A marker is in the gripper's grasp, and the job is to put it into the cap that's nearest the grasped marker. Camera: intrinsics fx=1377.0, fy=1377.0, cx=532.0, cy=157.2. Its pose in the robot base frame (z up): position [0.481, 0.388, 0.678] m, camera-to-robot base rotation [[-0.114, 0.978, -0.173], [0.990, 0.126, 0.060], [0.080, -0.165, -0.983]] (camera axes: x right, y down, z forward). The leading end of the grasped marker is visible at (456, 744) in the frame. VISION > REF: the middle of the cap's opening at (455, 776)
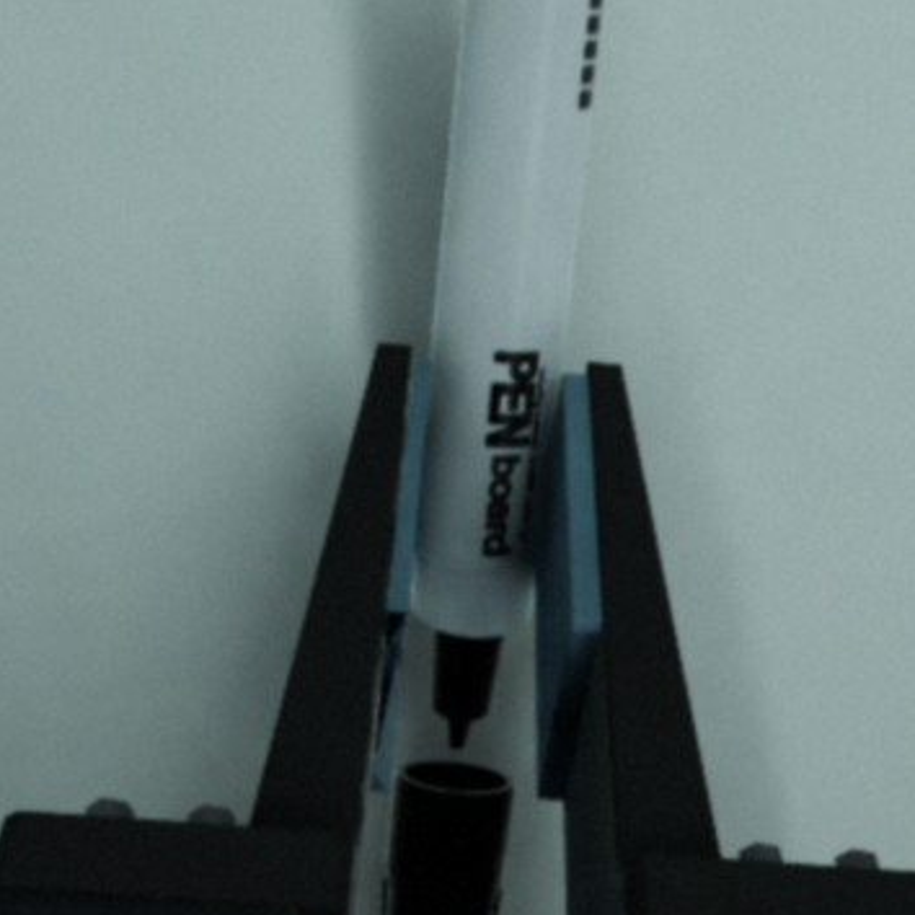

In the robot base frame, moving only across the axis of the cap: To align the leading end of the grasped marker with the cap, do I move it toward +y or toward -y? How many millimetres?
0 mm
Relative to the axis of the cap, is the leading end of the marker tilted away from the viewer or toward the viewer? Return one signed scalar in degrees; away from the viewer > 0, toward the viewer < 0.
20
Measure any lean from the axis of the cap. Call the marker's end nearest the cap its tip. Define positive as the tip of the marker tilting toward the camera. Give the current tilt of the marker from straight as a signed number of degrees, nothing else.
-20
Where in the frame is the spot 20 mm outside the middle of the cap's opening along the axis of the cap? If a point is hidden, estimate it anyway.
(473, 619)
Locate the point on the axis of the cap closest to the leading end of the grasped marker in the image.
(459, 745)
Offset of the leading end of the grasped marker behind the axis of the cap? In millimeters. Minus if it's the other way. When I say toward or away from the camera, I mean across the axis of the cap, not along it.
0
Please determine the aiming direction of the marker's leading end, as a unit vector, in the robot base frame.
[0.94, 0.03, -0.35]
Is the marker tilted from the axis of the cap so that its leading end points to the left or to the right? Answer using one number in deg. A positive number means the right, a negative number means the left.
1
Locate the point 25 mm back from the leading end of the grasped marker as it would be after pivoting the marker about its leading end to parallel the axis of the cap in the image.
(479, 550)
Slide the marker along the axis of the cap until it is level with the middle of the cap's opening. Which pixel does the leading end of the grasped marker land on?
(452, 776)
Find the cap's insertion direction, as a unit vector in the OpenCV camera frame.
[-0.11, 0.98, -0.17]
